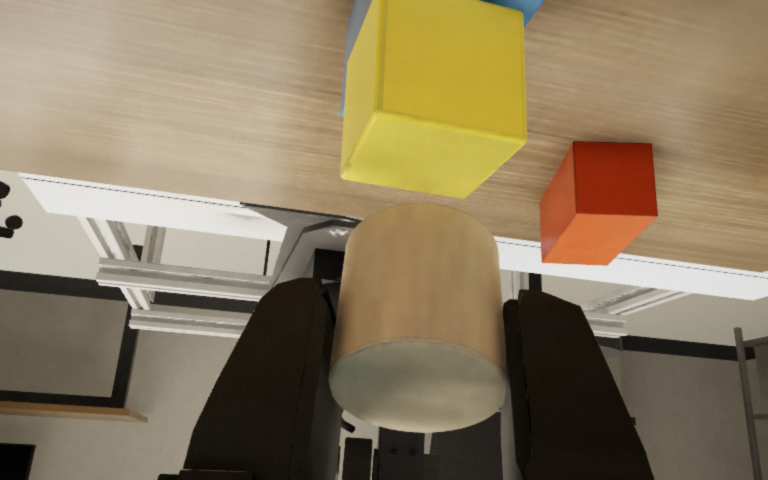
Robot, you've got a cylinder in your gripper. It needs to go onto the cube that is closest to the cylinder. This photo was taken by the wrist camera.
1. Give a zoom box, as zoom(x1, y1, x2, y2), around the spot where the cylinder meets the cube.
zoom(190, 20, 610, 440)
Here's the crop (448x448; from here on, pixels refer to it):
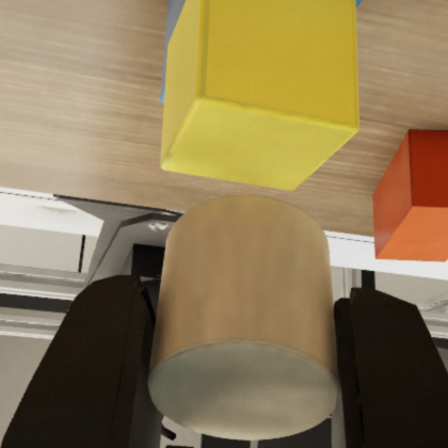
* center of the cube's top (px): [252, 152]
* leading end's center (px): [246, 252]
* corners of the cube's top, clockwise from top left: [196, 98], [363, 130], [294, 193], [157, 170]
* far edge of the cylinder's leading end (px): [245, 301]
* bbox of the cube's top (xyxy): [157, 98, 363, 193]
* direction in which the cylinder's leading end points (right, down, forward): [0.07, -0.73, 0.68]
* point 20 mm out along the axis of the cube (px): [249, 255]
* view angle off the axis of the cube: 64 degrees
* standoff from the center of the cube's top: 17.2 mm
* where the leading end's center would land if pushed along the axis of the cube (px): [249, 167]
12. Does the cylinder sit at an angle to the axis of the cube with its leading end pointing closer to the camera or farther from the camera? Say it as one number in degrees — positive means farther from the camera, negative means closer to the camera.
24
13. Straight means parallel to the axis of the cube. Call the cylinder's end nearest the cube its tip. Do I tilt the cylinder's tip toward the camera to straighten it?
Yes.
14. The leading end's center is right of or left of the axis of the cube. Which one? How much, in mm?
left, 0.4 mm
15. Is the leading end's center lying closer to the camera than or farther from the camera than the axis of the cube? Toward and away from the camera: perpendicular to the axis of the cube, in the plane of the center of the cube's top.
farther
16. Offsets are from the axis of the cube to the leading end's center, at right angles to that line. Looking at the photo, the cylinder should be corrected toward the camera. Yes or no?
Yes
